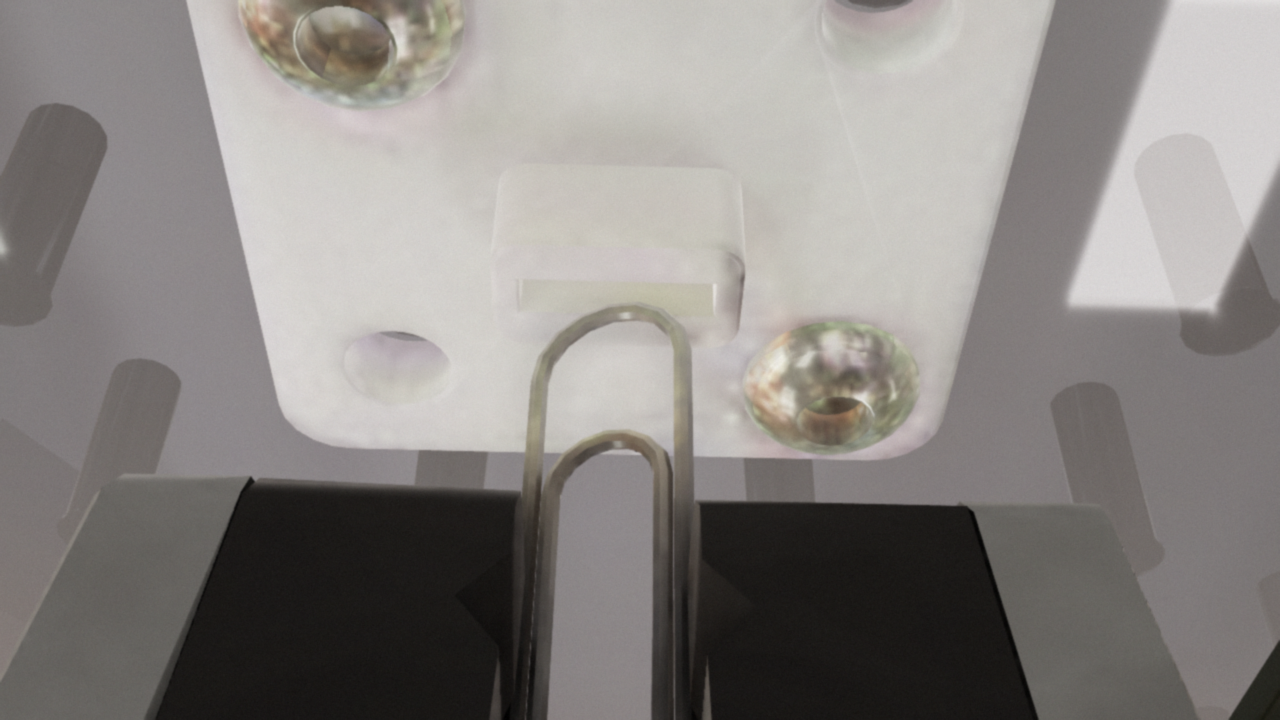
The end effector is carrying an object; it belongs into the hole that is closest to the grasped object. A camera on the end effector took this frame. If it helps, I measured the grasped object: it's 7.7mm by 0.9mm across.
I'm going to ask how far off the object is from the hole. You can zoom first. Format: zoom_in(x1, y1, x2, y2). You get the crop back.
zoom_in(400, 10, 1110, 720)
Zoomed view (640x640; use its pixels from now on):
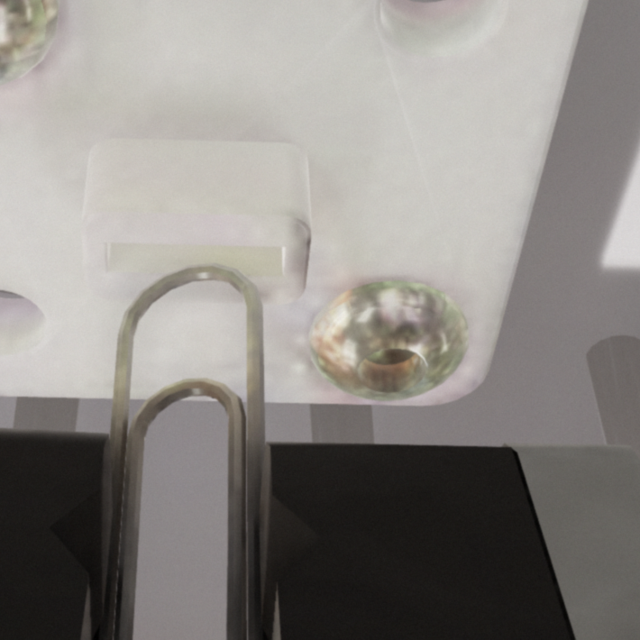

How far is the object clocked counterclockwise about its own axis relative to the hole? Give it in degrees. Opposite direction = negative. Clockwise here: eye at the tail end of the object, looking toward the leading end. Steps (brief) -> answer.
Across its leading end, its midline runs from [139, 279] to [244, 255]
Matched to the hole, that would run from [136, 265] to [246, 268]
So it's rolled about 20° counterclockwise
Answer: +20

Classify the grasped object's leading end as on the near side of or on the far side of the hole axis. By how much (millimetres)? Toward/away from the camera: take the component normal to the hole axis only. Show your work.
Leading end at [191, 267], hole at [195, 261]
Gap along the axis ≈ 2.9 mm
Pushed straight in, it lands at [192, 228]
Its miss has a component of 32.5 px to the near side
Scale that way ≈ 13.13 px/mm
Offset = 32.5 / 13.13 = 2.5 mm
Answer: 2.5 mm to the near side

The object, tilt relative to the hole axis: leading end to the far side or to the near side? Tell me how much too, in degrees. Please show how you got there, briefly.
Leading end at [191, 267]
20 mm back along its center line: [180, 608]
If it were straight, that would be at [181, 606]
The difference has a component of 1.5 px to the far side
At about 12.18 px/mm, that's 1.5 / 12.18 = 0.1 mm
Its tail end leans asin(0.1 / 20) = 0° that way
Answer: 0 degrees

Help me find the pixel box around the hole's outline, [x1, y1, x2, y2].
[106, 244, 285, 278]

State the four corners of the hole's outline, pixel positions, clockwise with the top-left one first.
[106, 244], [285, 248], [282, 278], [107, 273]

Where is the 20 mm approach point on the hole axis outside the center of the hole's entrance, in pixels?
[187, 578]

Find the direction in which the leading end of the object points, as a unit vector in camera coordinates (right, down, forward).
[0.01, -0.74, 0.67]

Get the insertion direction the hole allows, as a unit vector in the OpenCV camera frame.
[0.01, -0.74, 0.67]

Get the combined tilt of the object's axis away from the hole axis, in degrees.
0

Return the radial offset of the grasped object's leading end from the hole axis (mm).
2.5
